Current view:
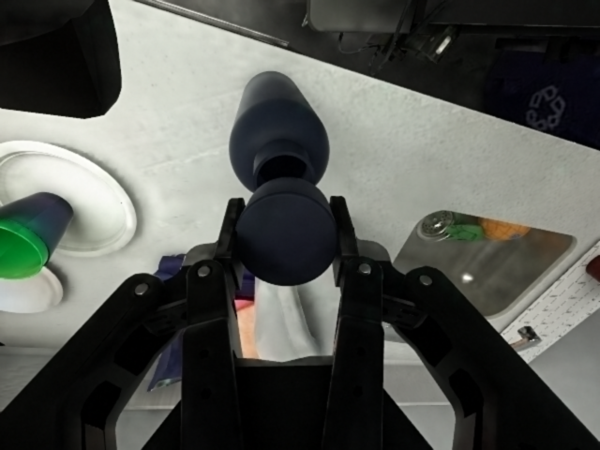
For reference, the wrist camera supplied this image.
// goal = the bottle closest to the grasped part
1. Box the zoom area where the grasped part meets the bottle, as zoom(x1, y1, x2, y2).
zoom(190, 90, 390, 290)
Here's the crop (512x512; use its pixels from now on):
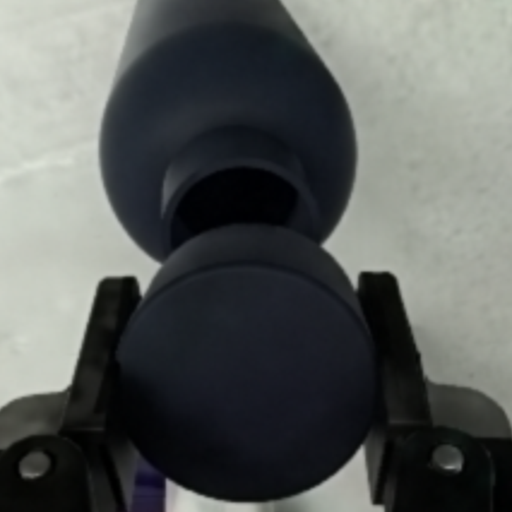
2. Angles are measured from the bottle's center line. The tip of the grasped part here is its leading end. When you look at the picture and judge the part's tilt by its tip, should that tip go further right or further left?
The tip should go further left.
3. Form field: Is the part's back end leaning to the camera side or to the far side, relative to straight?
The back end leans 14° to the camera side.
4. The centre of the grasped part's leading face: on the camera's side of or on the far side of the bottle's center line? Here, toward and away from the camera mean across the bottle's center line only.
Far side
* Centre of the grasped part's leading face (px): (252, 329)
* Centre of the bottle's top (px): (242, 235)
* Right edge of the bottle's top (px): (322, 223)
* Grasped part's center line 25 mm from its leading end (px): (247, 384)
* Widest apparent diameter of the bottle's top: 163 px
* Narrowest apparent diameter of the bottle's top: 146 px
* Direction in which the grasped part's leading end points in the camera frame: [-0.01, -0.38, 0.93]
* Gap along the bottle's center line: 31 mm
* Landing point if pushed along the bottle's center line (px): (241, 256)
